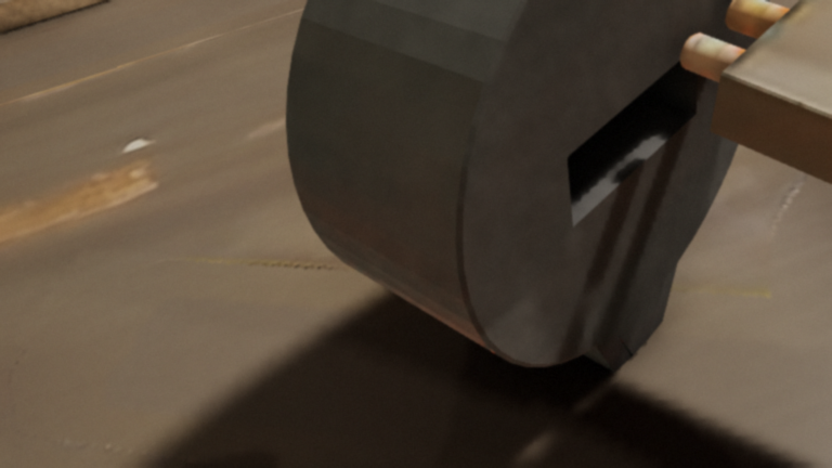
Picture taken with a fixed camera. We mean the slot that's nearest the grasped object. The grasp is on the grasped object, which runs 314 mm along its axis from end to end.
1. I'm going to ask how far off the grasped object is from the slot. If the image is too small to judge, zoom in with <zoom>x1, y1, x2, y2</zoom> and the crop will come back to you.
<zoom>412, 0, 832, 420</zoom>
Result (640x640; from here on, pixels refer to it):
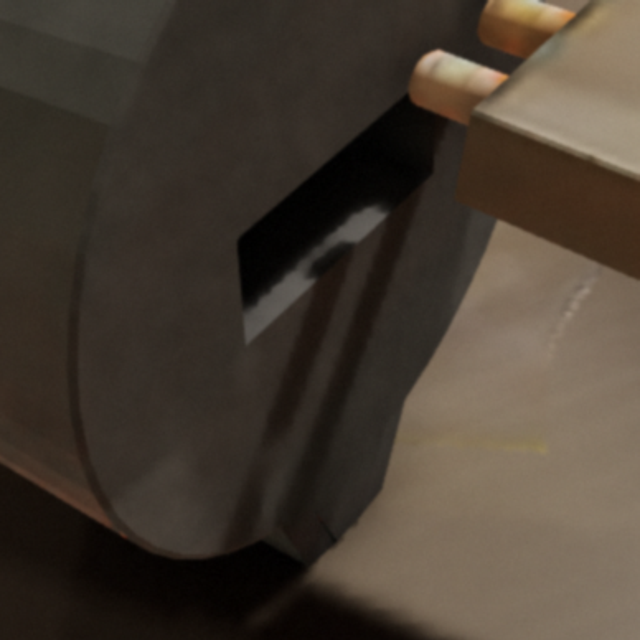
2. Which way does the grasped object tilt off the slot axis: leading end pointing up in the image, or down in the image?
up
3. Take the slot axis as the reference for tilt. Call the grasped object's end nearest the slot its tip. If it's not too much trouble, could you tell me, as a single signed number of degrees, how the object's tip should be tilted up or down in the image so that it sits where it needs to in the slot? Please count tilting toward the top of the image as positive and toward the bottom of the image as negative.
-5°
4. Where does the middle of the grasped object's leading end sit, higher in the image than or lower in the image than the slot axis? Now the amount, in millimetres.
27.0 mm higher
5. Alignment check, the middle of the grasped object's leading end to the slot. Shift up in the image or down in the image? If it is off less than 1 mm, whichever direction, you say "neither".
down
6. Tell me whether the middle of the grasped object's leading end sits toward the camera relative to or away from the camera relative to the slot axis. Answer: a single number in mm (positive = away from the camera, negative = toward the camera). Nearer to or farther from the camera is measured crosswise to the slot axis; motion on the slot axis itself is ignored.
+12.2
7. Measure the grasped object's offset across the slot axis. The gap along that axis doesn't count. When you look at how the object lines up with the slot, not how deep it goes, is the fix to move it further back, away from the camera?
No
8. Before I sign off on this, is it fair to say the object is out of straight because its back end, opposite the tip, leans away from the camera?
Yes
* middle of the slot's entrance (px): (343, 203)
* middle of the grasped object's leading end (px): (455, 44)
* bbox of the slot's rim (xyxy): [236, 67, 437, 346]
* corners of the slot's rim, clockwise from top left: (236, 239), (437, 67), (433, 173), (245, 346)
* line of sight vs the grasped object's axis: 69°
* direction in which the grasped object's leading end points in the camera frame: [-0.72, -0.45, 0.52]
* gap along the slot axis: 2.4 mm
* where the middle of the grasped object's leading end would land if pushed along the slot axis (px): (441, 41)
